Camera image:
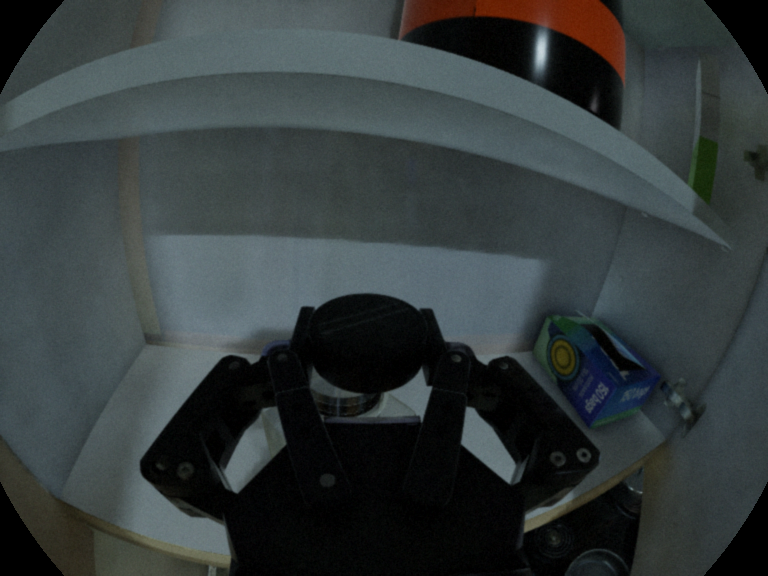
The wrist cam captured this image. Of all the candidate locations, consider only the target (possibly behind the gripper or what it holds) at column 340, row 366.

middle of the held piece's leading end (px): (367, 353)
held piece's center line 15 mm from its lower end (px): (367, 328)
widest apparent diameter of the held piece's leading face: 112 px
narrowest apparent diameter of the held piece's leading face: 72 px
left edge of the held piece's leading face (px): (312, 350)
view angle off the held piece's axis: 50°
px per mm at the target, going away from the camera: 1.2
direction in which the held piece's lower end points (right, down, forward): [-0.05, 0.89, 0.46]
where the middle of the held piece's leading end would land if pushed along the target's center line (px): (364, 375)

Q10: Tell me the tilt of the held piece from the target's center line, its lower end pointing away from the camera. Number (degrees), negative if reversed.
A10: 3

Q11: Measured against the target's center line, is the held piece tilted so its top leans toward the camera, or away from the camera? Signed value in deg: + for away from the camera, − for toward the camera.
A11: -3

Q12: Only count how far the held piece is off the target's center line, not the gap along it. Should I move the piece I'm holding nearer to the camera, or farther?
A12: I should move it farther.

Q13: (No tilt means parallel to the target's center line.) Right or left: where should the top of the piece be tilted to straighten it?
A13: right

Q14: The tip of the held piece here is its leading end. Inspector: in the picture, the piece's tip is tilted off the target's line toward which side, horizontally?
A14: Right
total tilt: 6°
